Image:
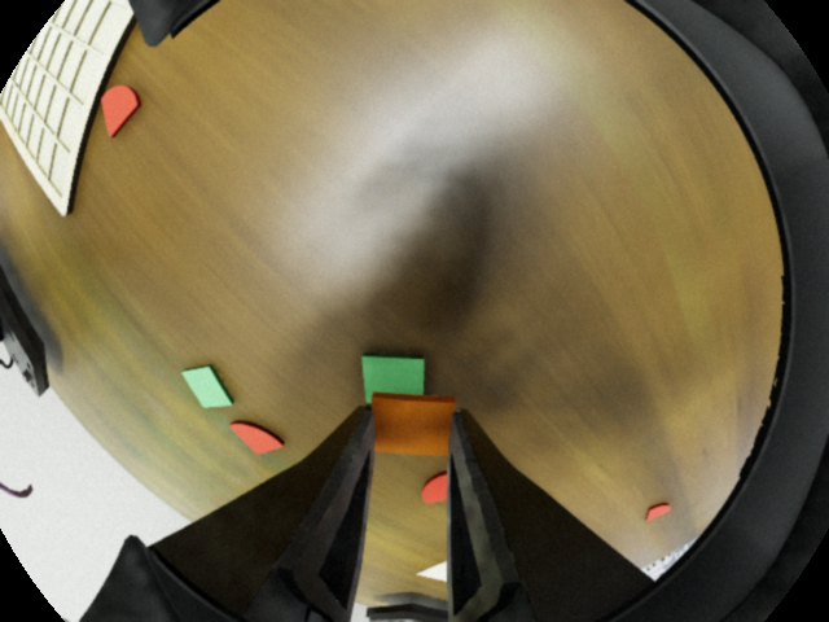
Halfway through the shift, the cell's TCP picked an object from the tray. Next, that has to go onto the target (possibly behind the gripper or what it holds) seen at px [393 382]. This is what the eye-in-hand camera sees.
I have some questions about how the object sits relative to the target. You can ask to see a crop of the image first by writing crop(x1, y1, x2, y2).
crop(330, 300, 540, 510)
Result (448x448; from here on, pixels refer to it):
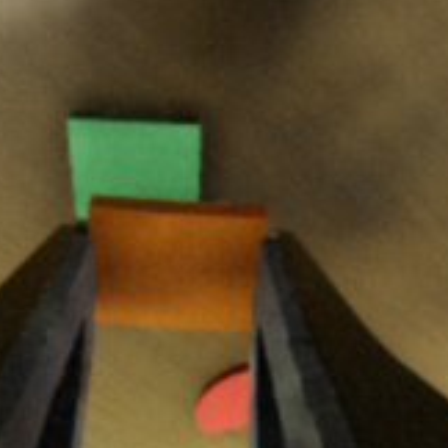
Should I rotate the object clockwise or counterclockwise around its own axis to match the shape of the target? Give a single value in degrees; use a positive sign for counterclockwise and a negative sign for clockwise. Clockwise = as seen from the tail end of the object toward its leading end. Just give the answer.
1
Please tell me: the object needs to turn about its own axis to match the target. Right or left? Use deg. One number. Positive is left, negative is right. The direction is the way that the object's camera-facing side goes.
1
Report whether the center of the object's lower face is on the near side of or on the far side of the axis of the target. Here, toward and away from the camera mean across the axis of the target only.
Near side
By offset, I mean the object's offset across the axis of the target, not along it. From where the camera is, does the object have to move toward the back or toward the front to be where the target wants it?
back
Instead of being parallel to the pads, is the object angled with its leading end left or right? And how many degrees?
Can't tell exactly from this view: probably between 15° left and 15° right. A closer look or another angle would help.
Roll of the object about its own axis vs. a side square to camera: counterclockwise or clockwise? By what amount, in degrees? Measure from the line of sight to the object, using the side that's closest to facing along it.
2° counterclockwise
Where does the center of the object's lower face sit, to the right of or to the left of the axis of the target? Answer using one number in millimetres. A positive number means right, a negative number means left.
9.0
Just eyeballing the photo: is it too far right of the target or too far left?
It's too far right.
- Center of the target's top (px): (134, 175)
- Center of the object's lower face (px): (176, 260)
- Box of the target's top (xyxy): [66, 118, 201, 226]
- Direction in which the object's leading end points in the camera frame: [0.06, -0.44, 0.90]
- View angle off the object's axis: 46°
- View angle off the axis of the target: 39°
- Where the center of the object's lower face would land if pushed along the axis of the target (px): (187, 145)
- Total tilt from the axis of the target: 1°
